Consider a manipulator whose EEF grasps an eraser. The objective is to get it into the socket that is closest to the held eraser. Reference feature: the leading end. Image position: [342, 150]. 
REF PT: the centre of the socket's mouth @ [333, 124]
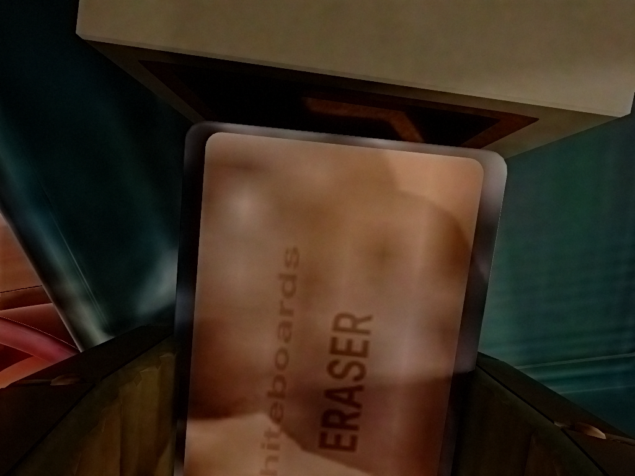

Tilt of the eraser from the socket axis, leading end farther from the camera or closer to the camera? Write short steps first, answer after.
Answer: If it were straight, the eraser would be seen about 76° from end-on
It's seen about 78° from end-on
Its back end leans 78 - 76 = 2° farther from the camera, so its leading end points closer to the camera
Answer: closer

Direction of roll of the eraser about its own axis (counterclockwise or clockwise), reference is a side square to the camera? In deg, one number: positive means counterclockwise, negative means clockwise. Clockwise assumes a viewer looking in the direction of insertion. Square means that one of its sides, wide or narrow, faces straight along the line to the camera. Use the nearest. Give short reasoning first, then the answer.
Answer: Across its leading end, its midline runs from [217, 137] to [468, 163]
Square to the camera, that would run from [219, 138] to [471, 162]
So it's rolled about 3° clockwise
Answer: -3

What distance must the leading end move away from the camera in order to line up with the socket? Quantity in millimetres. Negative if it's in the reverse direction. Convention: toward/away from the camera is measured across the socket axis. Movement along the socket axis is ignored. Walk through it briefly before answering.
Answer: Leading end at [342, 150], socket at [333, 124]
Gap along the axis ≈ 7.8 mm
Pushed straight in, it lands at [347, 117]
Its miss has a component of 8.4 px closer to the camera
Scale that way ≈ 1.4 px/mm
Offset = 8.4 / 1.4 = 6.0 mm
Answer: 6.0

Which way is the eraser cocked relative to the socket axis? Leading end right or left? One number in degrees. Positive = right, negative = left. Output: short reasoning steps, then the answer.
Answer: Leading end at [342, 150]
50 mm back along its center line: [320, 347]
If it were straight, that would be at [310, 349]
The difference has a component of 9.8 px right
At about 3.94 px/mm, that's 9.8 / 3.94 = 2.5 mm
Its back end leans asin(2.5 / 50) = 3° that way, so its leading end points left
Answer: -3

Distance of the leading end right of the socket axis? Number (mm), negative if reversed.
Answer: 3.4

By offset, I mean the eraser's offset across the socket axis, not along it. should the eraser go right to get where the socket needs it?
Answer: no
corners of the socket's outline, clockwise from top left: [170, 70], [503, 118], [436, 158], [228, 127]
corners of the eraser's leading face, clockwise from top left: [189, 117], [507, 150], [442, 171], [235, 149]
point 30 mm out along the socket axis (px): [315, 237]
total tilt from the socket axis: 4°
